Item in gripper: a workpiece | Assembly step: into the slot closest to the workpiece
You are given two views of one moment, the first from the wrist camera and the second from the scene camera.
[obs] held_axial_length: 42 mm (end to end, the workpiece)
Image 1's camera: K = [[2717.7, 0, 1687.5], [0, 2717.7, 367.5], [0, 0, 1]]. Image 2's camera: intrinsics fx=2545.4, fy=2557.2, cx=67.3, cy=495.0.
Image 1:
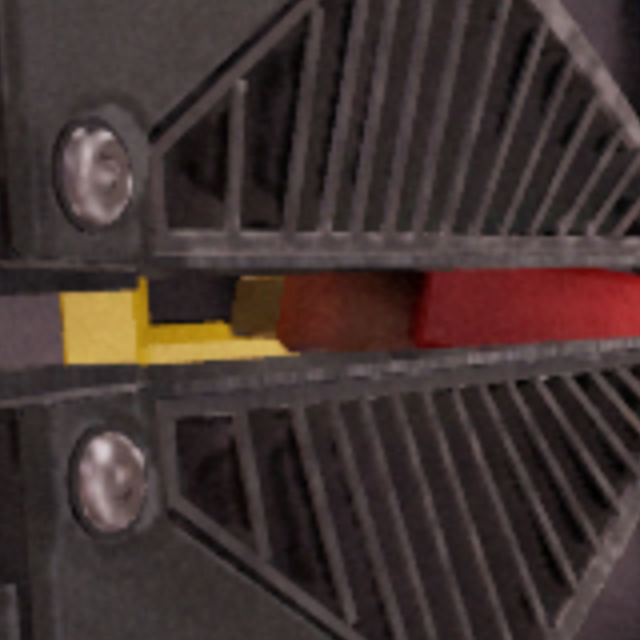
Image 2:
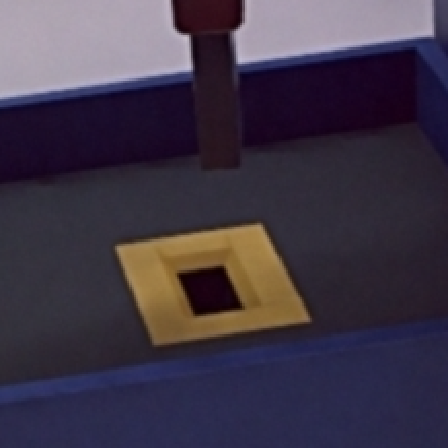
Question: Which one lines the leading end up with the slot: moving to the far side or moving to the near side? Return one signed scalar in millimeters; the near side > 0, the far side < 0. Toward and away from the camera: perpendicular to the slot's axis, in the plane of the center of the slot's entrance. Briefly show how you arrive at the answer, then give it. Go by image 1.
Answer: Image 1: leading end at (310, 317), slot at (239, 286)
Image 2: leading end at (222, 150), slot at (210, 281)
Let g be the gap along the axis, d the offset away from image 1's camera, and s the offset downward in image 1
s ≈ 2.4 mm
In image 1 it looks 4.8 mm out along the axis: 0.29 g + 0.96 d - 0.02 s = 4.8
In image 2 it looks 14.3 mm out along the axis: 0.89 g + 0.45 d + 0.04 s = 14.3
Solving: g = 15.8 mm, d = 0.3 mm
Final answer: +0.3
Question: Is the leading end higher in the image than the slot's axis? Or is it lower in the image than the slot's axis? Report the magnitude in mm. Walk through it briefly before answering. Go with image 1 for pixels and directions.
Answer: Leading end at (310, 317), slot at (239, 286)
Gap along the axis ≈ 15.8 mm
Pushed straight in, it lands at (242, 315)
Its miss has a component of 29.5 px toward the bottom of the picture
Scale that way ≈ 12.27 px/mm
Offset = 29.5 / 12.27 = 2.4 mm
Final answer: Lower, 2.4 mm
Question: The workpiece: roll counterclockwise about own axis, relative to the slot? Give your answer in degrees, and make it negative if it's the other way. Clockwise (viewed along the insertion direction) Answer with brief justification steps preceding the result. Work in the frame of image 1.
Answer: Across its leading end, its midline runs from (305, 345) to (314, 289)
Matched to the slot, that would run from (312, 346) to (308, 289)
So it's rolled about 13° clockwise
Final answer: -13
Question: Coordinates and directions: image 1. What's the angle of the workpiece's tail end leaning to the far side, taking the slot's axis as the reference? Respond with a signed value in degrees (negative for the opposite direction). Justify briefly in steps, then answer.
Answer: If it were straight, the workpiece would be seen about 18° from end-on
It's seen about 19° from end-on
Its tail end leans 19 - 18 = 1° to the far side, so its leading end points to the near side
Final answer: +1
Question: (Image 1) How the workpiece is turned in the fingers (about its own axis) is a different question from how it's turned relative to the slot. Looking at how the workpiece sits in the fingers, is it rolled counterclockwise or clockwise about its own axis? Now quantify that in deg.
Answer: Clockwise, 12°
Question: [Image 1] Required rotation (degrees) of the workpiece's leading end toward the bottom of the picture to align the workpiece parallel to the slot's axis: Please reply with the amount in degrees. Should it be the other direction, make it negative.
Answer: -1
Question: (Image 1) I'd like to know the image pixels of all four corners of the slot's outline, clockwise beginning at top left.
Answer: (136, 242), (331, 235), (337, 327), (143, 339)
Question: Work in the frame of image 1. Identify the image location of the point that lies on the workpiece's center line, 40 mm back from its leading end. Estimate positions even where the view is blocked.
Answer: (527, 313)
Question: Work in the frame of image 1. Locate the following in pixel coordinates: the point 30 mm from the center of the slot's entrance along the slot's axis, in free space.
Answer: (373, 286)
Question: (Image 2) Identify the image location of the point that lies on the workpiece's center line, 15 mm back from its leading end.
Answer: (211, 21)
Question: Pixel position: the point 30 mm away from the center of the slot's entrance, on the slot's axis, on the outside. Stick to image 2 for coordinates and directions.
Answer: (193, 33)
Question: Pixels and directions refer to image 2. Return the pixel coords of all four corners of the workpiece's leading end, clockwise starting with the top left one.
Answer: (204, 131), (242, 128), (241, 170), (201, 172)
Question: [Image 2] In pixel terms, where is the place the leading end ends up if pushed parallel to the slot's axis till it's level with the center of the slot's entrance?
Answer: (230, 278)
